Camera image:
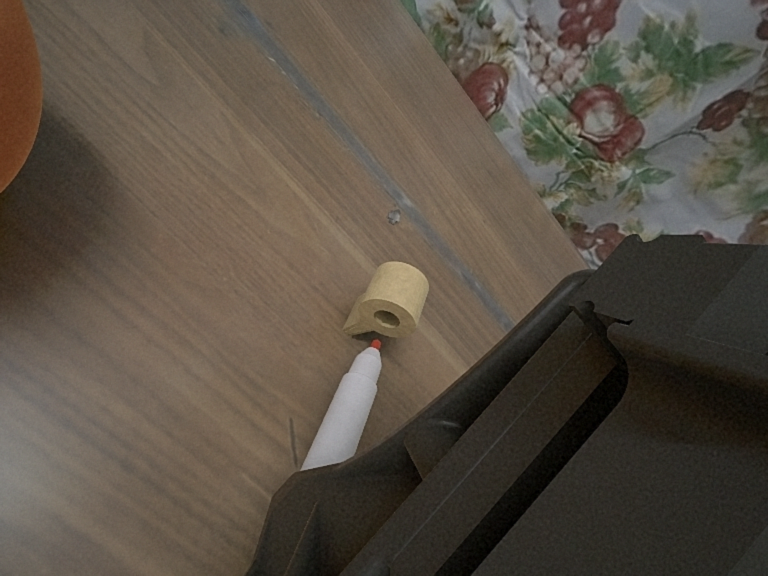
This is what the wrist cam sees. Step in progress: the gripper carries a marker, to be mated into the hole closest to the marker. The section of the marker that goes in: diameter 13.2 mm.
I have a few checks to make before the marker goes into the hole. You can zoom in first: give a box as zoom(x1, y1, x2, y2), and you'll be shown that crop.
zoom(290, 280, 460, 450)
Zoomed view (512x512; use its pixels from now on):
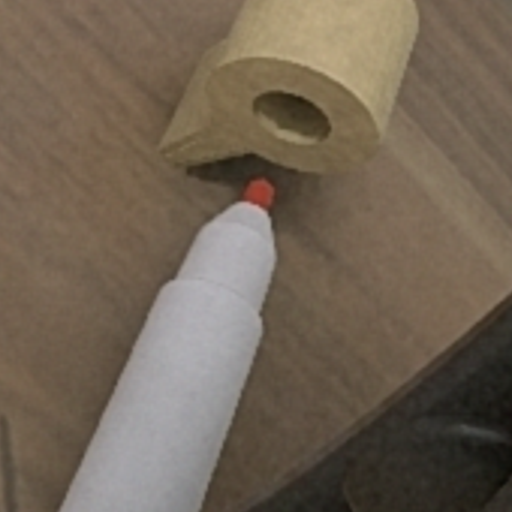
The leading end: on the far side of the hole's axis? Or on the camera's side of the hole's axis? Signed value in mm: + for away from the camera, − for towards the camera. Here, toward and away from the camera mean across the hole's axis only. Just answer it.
2
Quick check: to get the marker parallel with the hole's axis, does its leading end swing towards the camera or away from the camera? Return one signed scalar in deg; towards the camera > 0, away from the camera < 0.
9
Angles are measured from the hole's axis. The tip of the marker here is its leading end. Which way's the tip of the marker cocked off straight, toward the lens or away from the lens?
Away
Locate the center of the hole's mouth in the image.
(291, 118)
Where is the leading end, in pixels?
(264, 180)
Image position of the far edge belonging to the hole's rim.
(282, 139)
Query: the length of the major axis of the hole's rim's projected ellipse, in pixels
83 px
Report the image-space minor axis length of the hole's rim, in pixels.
46 px
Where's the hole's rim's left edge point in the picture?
(252, 102)
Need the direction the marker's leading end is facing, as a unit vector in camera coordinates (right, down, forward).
[0.28, -0.62, 0.73]
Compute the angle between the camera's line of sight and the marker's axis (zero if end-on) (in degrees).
51°
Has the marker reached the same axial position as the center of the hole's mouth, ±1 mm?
No
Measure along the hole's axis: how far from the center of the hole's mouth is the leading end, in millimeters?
12 mm
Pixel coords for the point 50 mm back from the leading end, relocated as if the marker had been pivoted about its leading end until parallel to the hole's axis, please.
(146, 474)
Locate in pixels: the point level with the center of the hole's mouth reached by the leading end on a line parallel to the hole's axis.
(287, 124)
